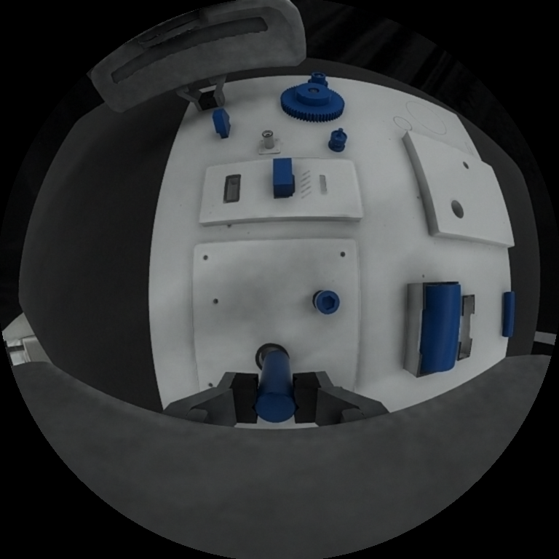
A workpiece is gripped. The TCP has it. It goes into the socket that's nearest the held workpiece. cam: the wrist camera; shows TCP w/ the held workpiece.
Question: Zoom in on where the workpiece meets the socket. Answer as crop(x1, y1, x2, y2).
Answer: crop(230, 320, 340, 430)
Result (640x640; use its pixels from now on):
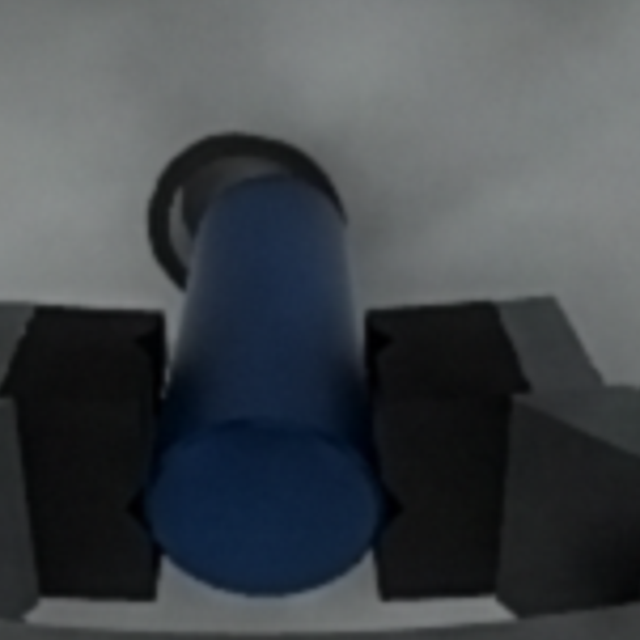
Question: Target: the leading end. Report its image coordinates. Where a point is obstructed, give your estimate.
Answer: [272, 242]
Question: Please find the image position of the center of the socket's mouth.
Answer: [246, 228]
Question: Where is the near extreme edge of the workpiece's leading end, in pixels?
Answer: [290, 175]
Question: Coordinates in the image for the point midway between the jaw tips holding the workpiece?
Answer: [266, 377]
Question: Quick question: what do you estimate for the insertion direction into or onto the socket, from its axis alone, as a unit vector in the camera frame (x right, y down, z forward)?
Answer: [0.07, 0.07, 1.00]
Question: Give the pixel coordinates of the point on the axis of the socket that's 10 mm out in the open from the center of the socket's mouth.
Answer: [236, 260]
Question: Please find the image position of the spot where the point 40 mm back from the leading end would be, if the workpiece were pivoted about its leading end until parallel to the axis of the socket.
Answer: [229, 421]
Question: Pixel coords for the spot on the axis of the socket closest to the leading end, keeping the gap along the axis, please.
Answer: [243, 239]
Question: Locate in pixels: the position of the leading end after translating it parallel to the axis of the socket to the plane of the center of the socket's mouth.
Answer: [274, 231]
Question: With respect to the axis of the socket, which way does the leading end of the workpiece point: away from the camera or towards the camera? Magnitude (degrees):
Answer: Towards, 1°
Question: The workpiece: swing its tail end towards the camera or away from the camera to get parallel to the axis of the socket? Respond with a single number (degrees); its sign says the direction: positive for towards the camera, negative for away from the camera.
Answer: 1
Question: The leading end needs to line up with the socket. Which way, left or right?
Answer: Left
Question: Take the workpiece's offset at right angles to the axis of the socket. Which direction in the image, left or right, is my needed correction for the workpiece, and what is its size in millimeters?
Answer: Left, 3 mm
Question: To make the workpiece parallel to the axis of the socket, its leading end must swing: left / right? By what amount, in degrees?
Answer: Right, 4°
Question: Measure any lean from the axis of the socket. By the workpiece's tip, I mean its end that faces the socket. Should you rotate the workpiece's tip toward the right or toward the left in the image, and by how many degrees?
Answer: Toward the right, 4°
